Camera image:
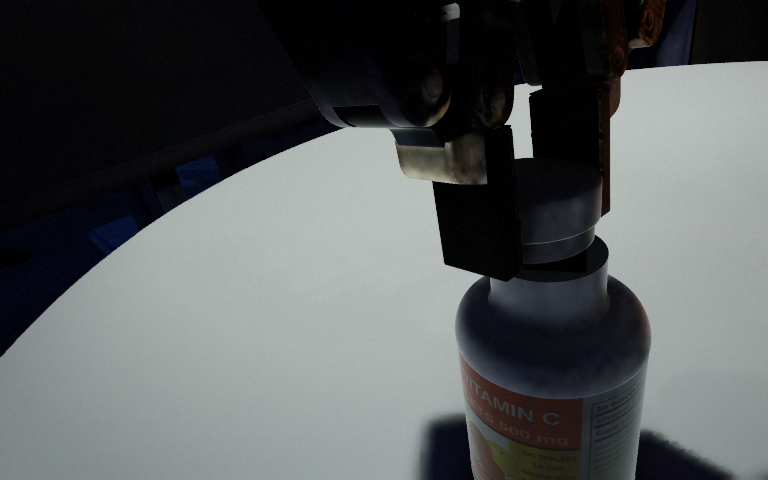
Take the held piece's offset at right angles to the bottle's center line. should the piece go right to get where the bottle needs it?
yes
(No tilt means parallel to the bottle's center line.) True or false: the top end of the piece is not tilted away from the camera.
False
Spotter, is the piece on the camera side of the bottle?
No
